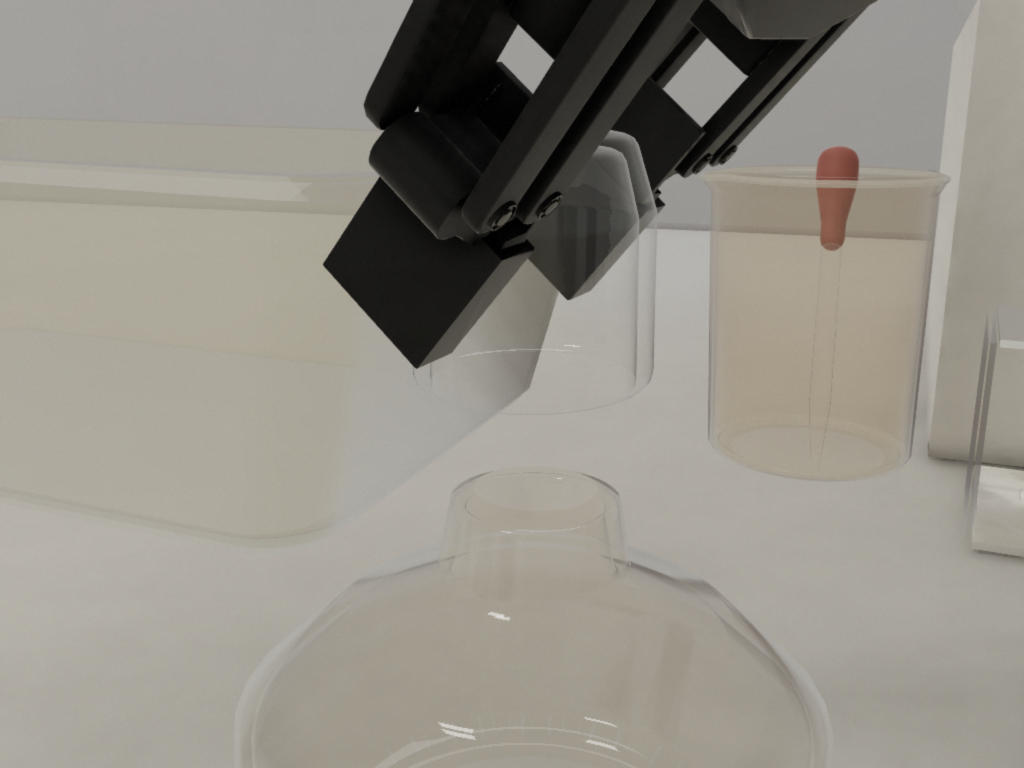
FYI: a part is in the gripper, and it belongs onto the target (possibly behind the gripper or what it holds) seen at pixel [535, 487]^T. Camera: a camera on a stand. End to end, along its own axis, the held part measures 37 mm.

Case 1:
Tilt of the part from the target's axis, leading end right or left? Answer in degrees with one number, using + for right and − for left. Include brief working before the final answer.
Leading end at (533,383)
20 mm back along its center line: (531,243)
If it were straight, that would be at (534,243)
The difference has a component of 3.3 px left
At about 7.24 px/mm, that's 3.3 / 7.24 = 0.5 mm
Its upper end leans asin(0.5 / 20) = 1° that way, so its leading end points right
So: 1
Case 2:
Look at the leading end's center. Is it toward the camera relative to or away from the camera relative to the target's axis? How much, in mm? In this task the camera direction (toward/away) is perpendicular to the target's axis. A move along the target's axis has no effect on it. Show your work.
Leading end at (533,383), target at (535,487)
Gap along the axis ≈ 15.0 mm
Pushed straight on, it lands at (532,481)
Its miss has a component of 5.5 px away from the camera
Scale that way ≈ 2.44 px/mm
Offset = 5.5 / 2.44 = 2.3 mm
So: Away, 2.3 mm
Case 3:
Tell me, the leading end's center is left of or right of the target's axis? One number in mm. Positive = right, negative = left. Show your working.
Leading end at (533,383), target at (535,487)
Gap along the axis ≈ 15.0 mm
Pushed straight on, it lands at (532,481)
Its miss has a component of 2.7 px left
Scale that way ≈ 6.84 px/mm
Offset = 2.7 / 6.84 = 0.4 mm
So: -0.4
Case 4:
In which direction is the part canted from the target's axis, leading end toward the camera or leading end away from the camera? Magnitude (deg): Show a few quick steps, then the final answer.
Leading end at (533,383)
20 mm back along its center line: (531,243)
If it were straight, that would be at (534,243)
The difference has a component of 0.2 px toward the camera
At about 0.95 px/mm, that's 0.2 / 0.95 = 0.2 mm
Its upper end leans asin(0.2 / 20) = 1° that way, so its leading end points away from the camera
So: Away, 1°
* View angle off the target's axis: 69°
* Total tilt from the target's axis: 1°
